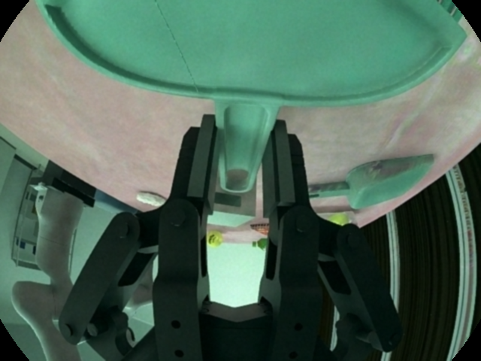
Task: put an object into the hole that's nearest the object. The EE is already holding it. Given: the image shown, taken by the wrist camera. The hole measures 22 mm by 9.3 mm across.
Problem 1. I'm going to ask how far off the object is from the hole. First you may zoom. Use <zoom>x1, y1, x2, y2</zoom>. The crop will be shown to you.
<zoom>190, 80, 320, 210</zoom>
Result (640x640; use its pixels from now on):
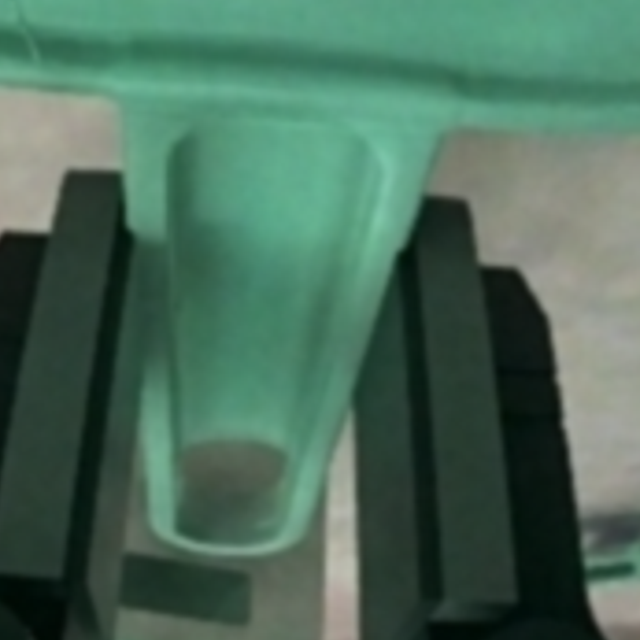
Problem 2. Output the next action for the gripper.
Tilt the object's back end 15° right, pivoting on its leading end. Move the object 3 mm down in the image. Then slide it straight in.
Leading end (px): [226, 528]
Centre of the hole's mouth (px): [186, 589]
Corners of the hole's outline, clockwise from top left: [122, 550], [252, 573], [249, 627], [116, 606]
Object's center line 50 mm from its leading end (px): [252, 325]
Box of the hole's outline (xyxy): [116, 550, 252, 627]
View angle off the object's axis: 23°
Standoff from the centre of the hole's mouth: 20 mm
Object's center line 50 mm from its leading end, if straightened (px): [385, 354]
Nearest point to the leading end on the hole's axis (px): [225, 549]
